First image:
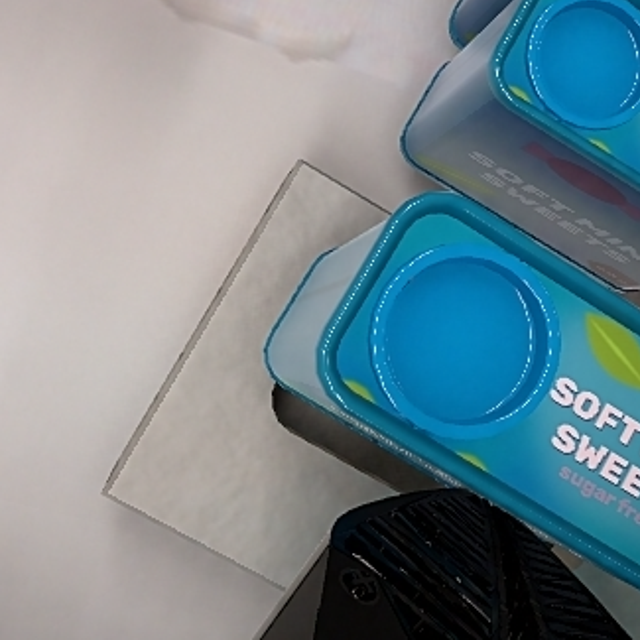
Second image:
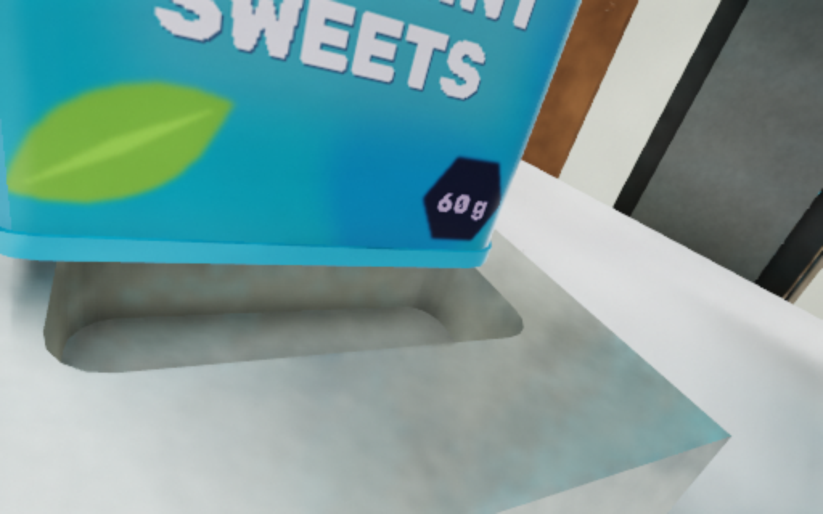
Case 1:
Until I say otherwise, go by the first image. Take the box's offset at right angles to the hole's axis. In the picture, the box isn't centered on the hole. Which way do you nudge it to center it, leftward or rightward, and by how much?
Rightward, 6.1 mm

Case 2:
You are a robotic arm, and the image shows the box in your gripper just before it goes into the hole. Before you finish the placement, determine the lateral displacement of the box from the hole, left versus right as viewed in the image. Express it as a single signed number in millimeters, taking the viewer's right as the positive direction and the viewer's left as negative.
-6.1 mm

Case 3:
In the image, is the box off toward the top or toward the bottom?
Top

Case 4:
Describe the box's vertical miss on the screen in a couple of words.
Too far up

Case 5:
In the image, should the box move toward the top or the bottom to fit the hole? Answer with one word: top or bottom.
bottom

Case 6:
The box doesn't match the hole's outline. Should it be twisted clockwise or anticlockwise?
anticlockwise

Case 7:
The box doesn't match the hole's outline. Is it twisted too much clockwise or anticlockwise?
clockwise
